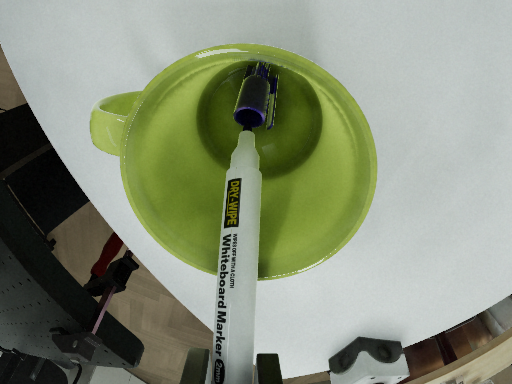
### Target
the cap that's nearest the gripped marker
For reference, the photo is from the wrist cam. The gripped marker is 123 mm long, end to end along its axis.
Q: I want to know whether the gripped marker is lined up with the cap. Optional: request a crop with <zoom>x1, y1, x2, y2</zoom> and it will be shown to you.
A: <zoom>190, 90, 290, 190</zoom>
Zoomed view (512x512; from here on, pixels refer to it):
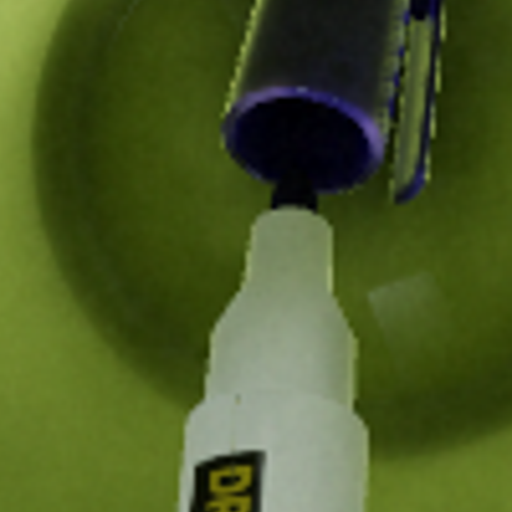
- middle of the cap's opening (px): [302, 145]
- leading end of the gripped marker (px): [296, 168]
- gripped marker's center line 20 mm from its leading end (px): [283, 347]
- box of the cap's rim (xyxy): [232, 97, 371, 189]
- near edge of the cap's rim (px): [312, 99]
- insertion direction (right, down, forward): [0.15, -0.90, 0.42]
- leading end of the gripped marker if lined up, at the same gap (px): [299, 157]
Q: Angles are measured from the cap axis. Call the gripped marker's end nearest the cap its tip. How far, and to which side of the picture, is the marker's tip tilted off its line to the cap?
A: 6° to the left
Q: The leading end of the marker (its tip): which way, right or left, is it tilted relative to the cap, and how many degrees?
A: Left, 6°
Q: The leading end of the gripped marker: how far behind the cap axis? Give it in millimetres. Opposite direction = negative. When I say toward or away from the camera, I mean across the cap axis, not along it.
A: 1.7
